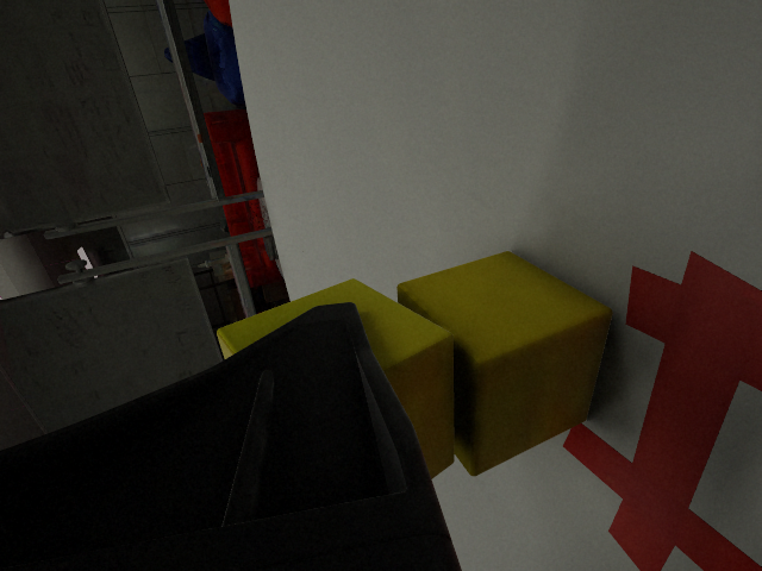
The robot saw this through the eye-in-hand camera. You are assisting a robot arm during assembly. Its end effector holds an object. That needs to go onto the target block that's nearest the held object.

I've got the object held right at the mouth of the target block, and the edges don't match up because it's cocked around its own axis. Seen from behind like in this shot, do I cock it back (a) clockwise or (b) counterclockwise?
a

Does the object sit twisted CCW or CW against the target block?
It sits twisted 4° CCW.

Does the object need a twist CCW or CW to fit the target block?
It needs a 4° twist CW.

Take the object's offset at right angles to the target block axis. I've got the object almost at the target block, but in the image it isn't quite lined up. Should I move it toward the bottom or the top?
bottom

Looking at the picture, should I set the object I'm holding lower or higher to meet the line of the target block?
lower

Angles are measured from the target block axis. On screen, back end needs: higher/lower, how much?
Higher, 7°

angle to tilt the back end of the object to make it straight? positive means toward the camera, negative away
-10°

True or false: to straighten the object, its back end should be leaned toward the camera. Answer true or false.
false
